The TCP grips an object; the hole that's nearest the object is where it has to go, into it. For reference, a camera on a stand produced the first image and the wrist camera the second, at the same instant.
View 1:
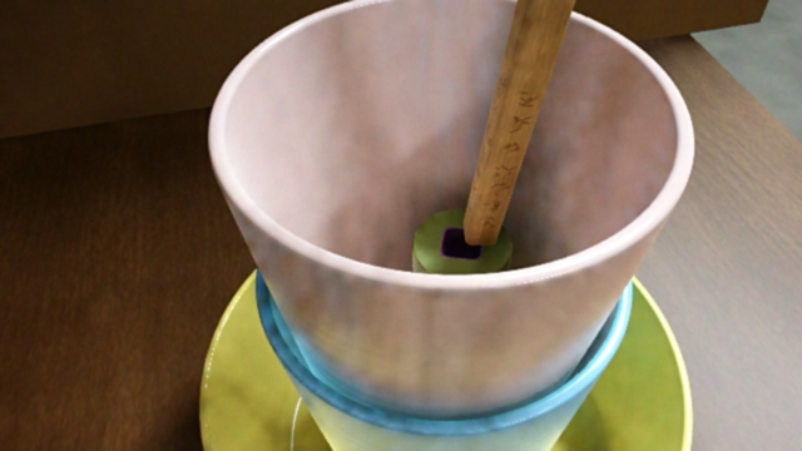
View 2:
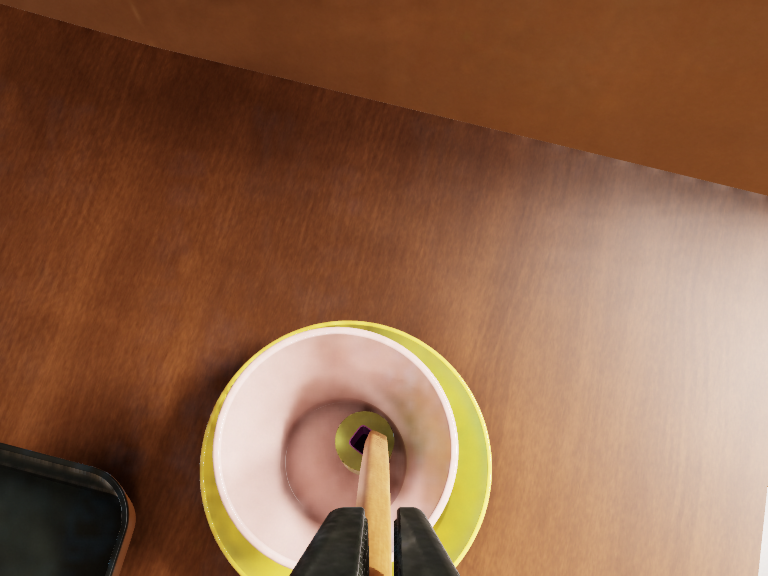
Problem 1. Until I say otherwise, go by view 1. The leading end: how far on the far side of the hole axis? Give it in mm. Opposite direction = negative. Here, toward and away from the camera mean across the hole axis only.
2.1
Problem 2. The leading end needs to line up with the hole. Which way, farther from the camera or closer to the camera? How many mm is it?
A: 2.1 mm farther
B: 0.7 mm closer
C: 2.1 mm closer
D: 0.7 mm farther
C
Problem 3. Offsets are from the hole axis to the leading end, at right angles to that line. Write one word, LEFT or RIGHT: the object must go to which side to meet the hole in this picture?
LEFT
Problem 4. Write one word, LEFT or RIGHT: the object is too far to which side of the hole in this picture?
RIGHT
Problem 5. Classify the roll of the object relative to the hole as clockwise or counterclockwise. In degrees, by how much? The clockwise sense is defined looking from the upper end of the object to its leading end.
Counterclockwise, 14°
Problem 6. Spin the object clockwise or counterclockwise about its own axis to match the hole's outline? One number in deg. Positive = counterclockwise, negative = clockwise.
-14
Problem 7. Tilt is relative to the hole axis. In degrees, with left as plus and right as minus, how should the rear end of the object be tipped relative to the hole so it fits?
+6°
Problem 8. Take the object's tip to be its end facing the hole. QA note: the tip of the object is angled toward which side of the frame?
Left
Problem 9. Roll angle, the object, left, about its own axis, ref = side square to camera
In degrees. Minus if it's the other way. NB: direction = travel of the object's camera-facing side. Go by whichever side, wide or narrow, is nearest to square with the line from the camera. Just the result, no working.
-21
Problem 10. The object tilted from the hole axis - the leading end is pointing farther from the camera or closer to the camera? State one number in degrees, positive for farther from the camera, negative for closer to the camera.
9
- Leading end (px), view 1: x=479, y=233
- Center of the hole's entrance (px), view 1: x=462, y=243
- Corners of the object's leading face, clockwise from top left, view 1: x=461, y=220, x=492, y=219, x=496, y=246, x=465, y=247
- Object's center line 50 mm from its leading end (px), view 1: x=527, y=64
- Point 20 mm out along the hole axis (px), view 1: x=465, y=177
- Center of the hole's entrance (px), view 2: x=364, y=440
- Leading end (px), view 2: x=375, y=441
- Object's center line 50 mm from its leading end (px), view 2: x=374, y=458
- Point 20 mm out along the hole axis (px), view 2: x=363, y=435
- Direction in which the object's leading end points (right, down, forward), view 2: [-0.01, 0.09, 1.00]
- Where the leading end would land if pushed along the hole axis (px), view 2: x=375, y=441
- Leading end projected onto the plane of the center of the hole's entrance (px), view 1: x=478, y=237
